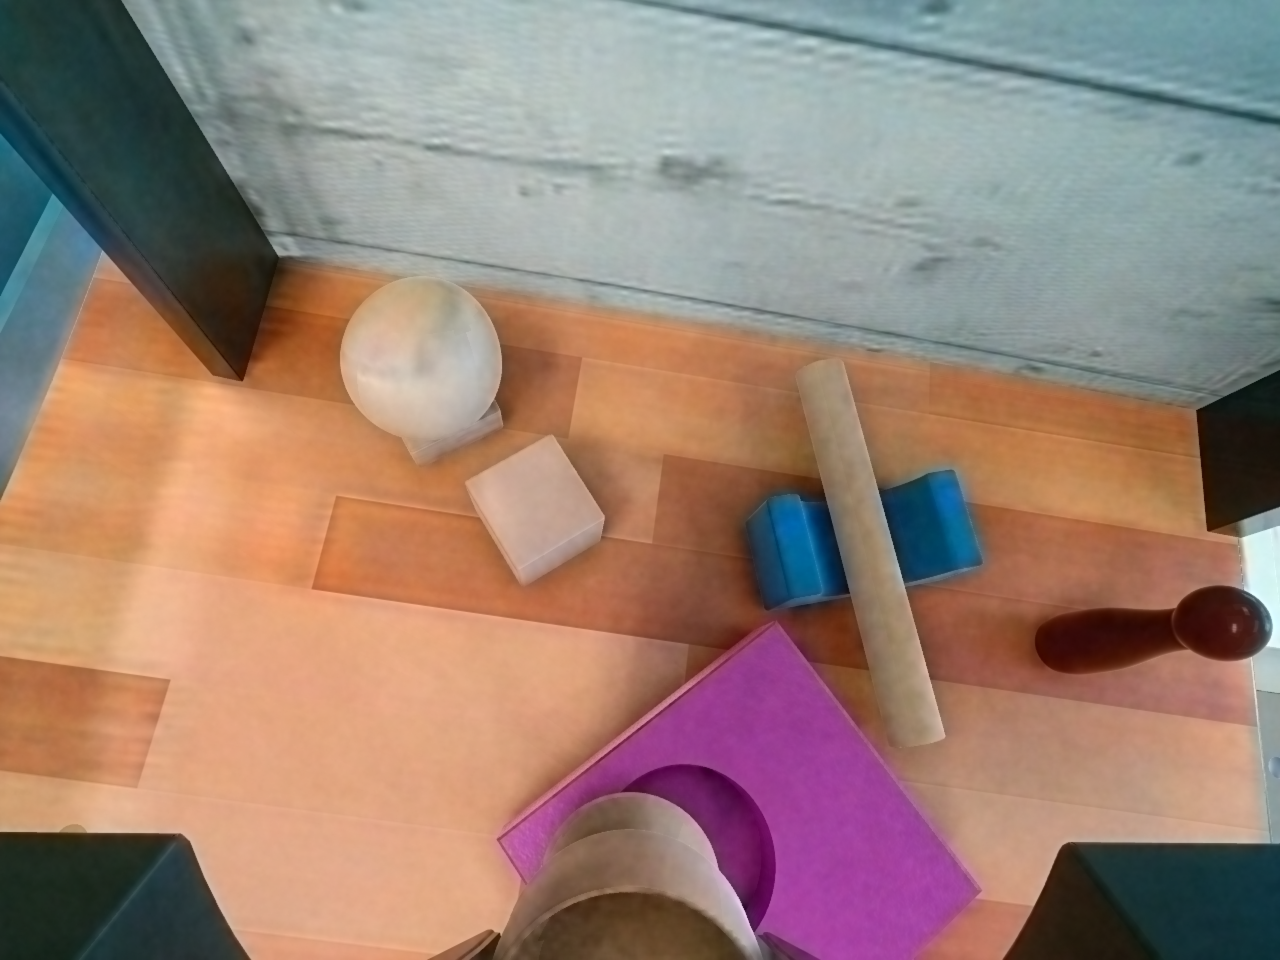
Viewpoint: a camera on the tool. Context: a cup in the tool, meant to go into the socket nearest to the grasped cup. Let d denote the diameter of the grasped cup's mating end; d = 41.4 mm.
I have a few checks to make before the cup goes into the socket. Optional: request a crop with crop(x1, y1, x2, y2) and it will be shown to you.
crop(280, 450, 790, 960)
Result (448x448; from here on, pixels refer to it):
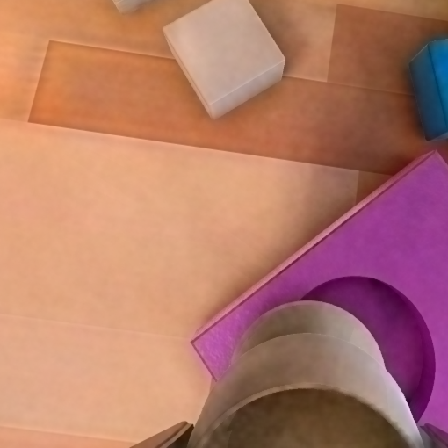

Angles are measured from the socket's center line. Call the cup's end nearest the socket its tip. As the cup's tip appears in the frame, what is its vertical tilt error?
Tip tilted up

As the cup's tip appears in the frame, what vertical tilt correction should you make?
Tip tilted down

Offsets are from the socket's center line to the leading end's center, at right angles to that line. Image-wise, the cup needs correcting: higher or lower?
Higher

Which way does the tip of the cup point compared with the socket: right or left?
Right

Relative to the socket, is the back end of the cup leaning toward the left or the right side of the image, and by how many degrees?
Toward the left side, 5 degrees

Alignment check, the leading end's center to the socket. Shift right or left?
Right

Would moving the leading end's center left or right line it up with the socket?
Right

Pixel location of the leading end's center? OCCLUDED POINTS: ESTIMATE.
[307, 378]

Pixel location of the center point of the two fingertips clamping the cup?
[302, 440]

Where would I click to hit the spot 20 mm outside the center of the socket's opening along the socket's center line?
[367, 377]

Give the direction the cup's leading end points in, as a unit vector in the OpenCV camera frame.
[-0.01, 0.08, 1.00]

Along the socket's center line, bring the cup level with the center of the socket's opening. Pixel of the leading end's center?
[303, 368]

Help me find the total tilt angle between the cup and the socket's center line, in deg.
13°
